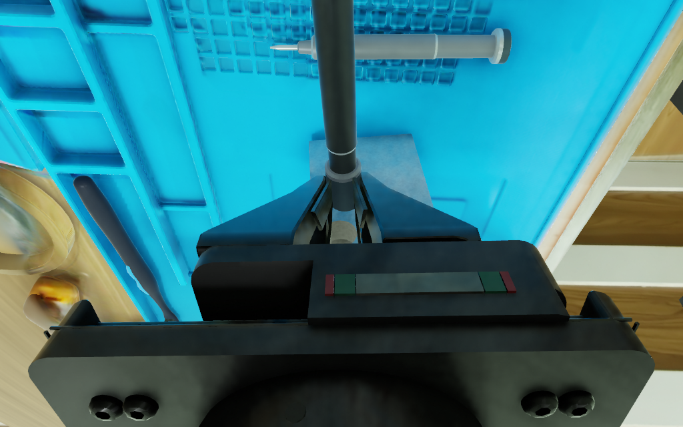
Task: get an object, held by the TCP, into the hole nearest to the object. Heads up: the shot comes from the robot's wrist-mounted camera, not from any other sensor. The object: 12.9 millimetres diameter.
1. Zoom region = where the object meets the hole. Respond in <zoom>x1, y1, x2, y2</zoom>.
<zoom>220, 60, 420, 260</zoom>
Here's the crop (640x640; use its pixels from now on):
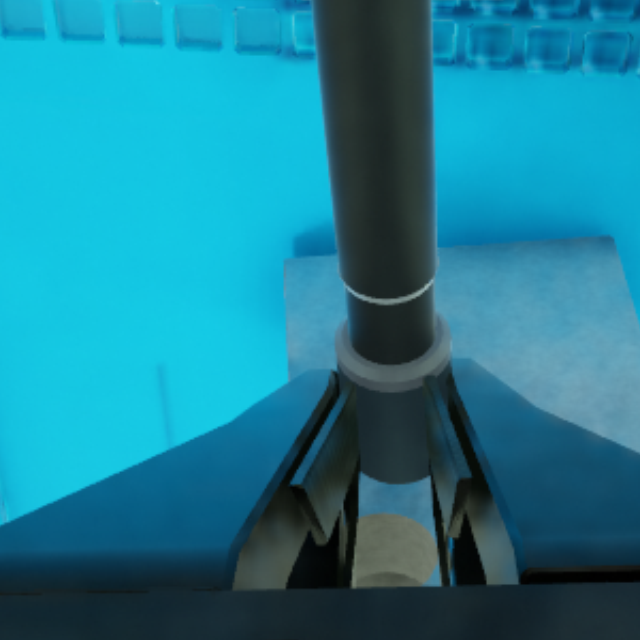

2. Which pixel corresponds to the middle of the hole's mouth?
(382, 554)

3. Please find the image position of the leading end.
(399, 445)

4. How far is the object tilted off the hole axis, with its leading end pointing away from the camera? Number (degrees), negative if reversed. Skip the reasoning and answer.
5

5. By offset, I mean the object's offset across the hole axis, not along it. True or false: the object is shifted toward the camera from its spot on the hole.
False

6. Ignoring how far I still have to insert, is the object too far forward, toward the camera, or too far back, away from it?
It's too far back.

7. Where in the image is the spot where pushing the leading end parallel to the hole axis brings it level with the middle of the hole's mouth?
(403, 541)

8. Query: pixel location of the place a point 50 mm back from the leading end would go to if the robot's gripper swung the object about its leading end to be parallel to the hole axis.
(386, 81)

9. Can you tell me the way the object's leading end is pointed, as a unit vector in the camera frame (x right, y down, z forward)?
[0.05, 0.60, 0.80]

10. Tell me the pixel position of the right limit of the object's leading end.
(453, 442)

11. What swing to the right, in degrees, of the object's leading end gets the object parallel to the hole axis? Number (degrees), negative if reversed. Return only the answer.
-1

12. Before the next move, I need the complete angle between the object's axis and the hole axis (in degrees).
5°
